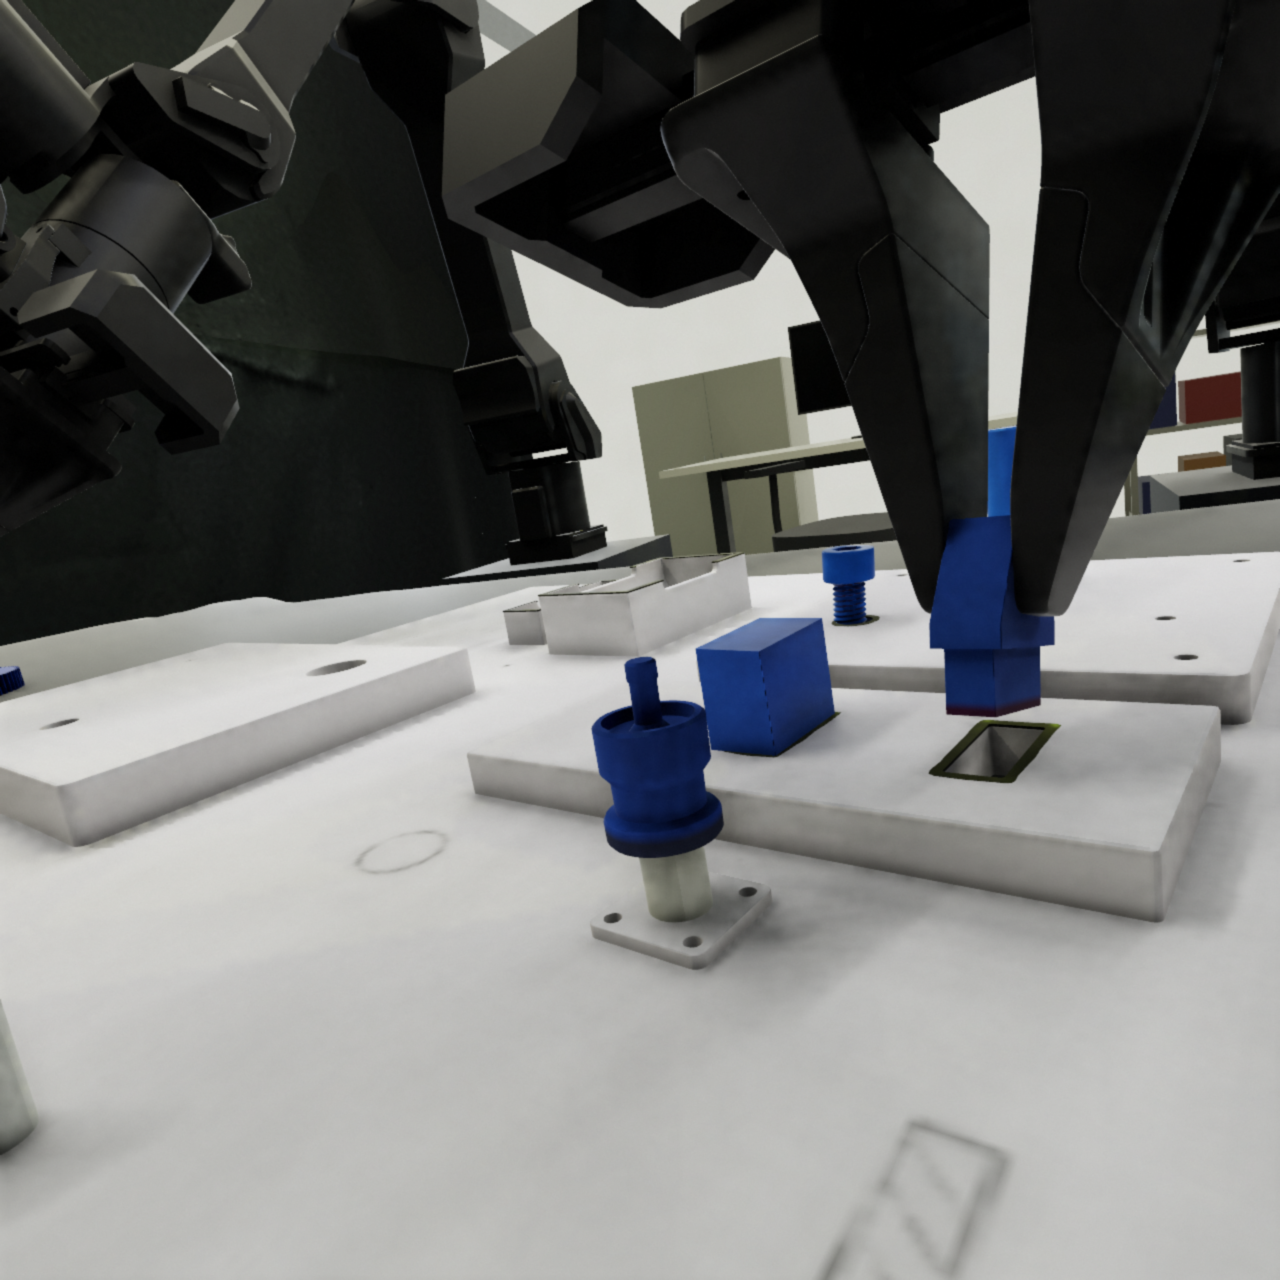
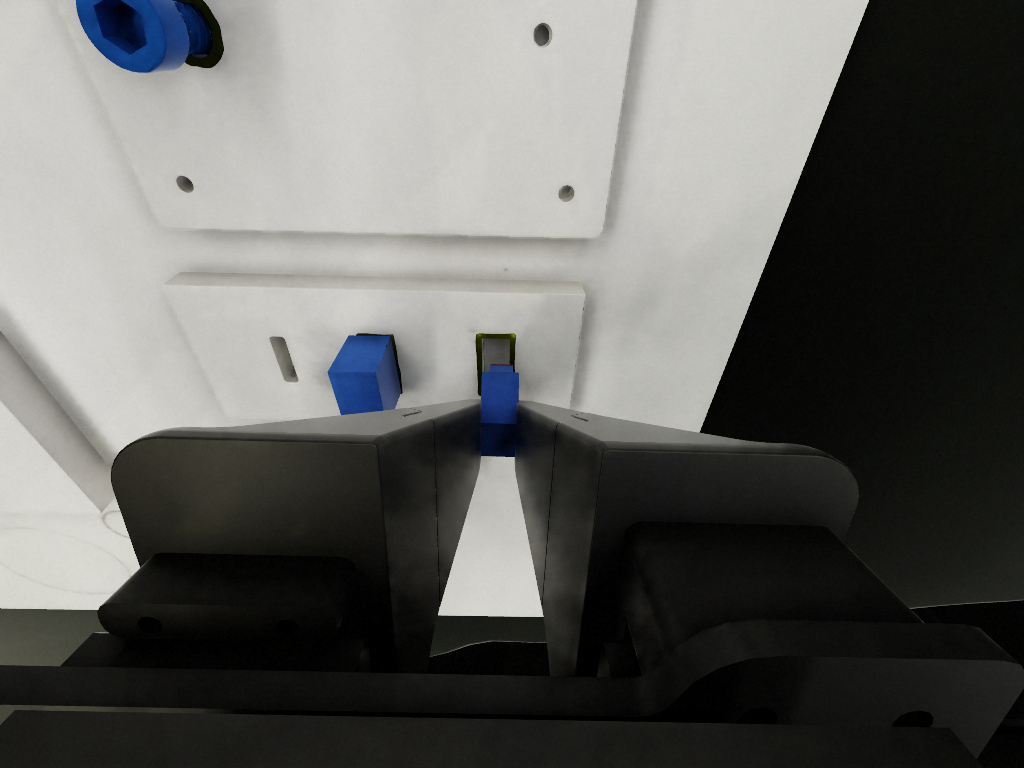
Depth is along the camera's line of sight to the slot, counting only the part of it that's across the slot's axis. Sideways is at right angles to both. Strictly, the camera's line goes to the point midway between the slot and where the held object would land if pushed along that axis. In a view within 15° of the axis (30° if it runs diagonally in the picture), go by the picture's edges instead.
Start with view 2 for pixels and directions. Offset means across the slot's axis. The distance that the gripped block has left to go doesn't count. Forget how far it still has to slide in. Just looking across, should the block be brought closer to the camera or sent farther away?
closer
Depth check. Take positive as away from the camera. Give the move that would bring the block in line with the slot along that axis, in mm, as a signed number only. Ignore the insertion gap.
-4.1
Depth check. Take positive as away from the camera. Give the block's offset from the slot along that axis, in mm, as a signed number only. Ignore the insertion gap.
+4.1
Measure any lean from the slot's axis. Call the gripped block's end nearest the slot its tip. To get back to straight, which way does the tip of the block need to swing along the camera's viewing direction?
Toward the camera
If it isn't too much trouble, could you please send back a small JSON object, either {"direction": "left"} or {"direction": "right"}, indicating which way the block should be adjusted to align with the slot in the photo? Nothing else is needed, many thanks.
{"direction": "left"}
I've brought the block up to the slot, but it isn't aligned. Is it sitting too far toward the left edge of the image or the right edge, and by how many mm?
The right edge, 1.9 mm
